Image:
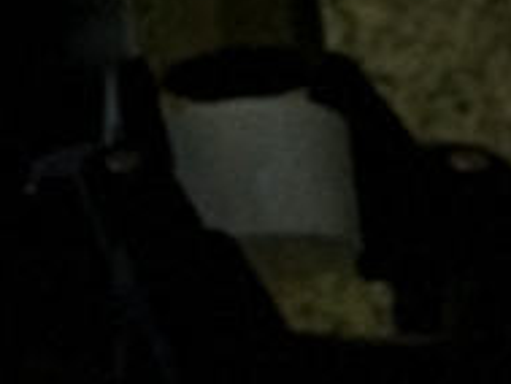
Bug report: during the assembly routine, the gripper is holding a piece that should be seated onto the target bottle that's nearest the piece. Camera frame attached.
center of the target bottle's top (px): [241, 76]
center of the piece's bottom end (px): [245, 140]
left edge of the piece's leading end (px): [146, 149]
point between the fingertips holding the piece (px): [224, 104]
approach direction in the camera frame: [-0.03, -0.93, 0.36]
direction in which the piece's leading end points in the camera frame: [-0.01, -0.90, 0.43]
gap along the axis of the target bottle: 6.3 mm
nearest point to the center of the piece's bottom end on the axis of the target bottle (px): [245, 116]
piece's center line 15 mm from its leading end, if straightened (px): [255, 235]
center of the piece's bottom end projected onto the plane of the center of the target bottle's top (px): [241, 102]
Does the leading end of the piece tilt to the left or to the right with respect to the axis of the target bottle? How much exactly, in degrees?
0 deg
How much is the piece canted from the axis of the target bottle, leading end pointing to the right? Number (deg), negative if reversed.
0
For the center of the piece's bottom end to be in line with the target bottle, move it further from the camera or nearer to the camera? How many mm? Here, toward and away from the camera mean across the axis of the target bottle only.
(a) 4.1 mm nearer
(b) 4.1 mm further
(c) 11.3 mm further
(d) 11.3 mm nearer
d
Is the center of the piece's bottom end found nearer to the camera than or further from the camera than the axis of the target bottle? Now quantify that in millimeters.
further, 11.3 mm
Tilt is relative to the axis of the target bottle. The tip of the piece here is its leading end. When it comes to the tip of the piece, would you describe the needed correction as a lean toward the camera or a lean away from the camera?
Toward
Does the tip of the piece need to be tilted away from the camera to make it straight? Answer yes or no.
no
